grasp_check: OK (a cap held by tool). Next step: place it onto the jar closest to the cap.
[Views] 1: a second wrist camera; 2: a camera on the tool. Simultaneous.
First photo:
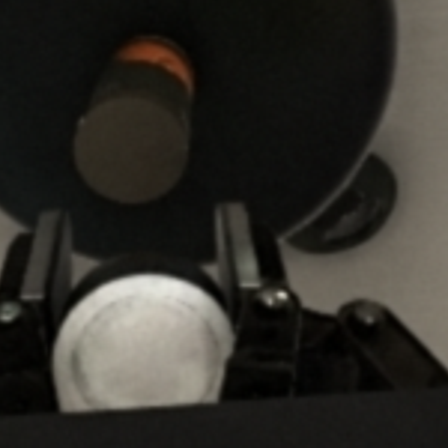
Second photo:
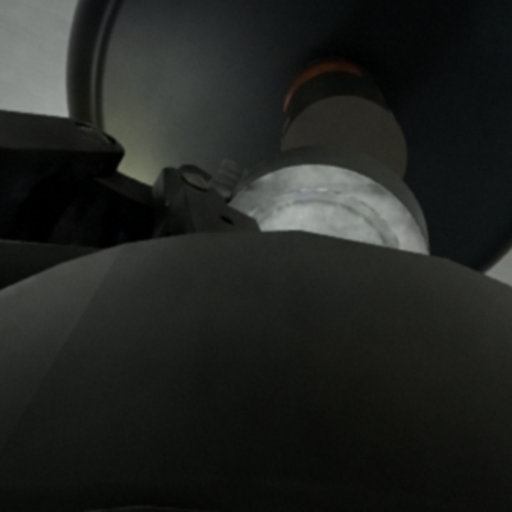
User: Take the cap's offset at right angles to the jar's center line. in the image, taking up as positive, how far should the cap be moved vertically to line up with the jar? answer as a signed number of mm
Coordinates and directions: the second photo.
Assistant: -10.1 mm
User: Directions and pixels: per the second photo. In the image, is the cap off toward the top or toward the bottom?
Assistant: Top
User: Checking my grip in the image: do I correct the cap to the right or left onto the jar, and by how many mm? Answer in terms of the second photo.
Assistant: Right, 9.0 mm
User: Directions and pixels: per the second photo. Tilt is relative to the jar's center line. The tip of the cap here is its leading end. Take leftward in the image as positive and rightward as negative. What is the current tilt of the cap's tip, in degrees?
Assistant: -6°
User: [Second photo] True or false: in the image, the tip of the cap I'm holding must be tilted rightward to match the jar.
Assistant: False
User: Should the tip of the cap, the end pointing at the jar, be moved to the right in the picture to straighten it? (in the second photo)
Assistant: No
